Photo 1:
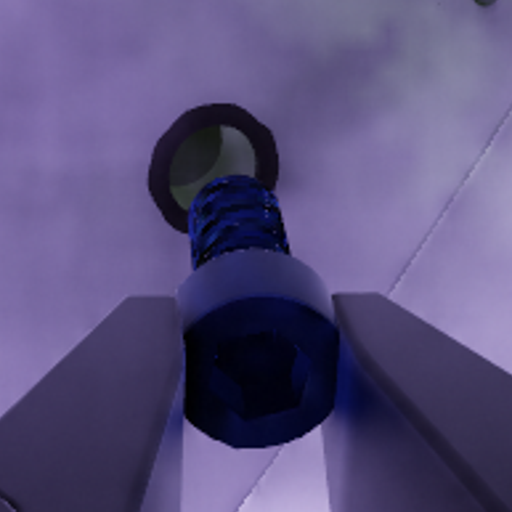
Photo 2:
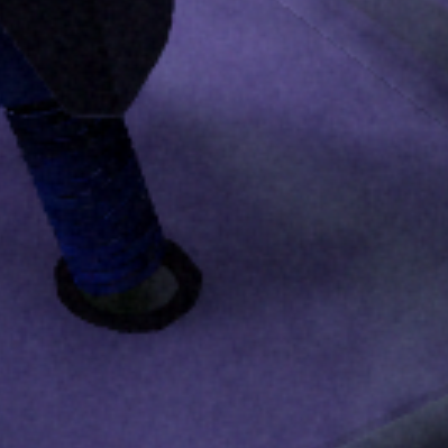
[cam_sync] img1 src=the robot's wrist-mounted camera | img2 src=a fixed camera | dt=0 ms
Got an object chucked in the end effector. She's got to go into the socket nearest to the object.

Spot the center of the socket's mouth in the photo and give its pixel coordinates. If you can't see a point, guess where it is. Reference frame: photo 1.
[214, 172]
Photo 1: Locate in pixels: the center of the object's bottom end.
[233, 214]
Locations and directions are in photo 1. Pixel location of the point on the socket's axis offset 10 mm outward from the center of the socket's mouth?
[255, 205]
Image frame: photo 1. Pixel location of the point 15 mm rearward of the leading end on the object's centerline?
[246, 291]
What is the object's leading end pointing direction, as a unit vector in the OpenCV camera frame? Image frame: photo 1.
[0.04, -0.36, 0.93]
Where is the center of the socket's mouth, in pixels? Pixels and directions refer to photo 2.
[127, 279]
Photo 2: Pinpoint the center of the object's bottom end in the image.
[119, 261]
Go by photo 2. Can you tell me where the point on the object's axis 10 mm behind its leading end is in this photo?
[83, 165]
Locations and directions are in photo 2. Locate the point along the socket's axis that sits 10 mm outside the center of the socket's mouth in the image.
[130, 187]
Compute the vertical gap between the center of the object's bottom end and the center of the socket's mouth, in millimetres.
4.3 mm
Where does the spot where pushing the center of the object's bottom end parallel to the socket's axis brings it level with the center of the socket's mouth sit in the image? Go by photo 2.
[117, 299]
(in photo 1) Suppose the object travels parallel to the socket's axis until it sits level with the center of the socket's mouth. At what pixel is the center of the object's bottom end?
[216, 200]
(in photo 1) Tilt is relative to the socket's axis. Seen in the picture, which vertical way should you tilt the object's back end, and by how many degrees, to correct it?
Up, 5°
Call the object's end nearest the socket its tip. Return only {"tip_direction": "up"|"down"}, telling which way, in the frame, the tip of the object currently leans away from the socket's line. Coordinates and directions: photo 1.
{"tip_direction": "up"}
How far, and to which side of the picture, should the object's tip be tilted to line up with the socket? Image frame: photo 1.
17° to the left
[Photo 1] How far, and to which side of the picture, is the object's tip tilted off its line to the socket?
17° to the right
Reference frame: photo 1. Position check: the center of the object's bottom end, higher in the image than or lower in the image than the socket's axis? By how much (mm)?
Lower, 2.7 mm
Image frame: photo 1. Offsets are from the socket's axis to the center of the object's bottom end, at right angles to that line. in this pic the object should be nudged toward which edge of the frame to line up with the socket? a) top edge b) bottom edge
a
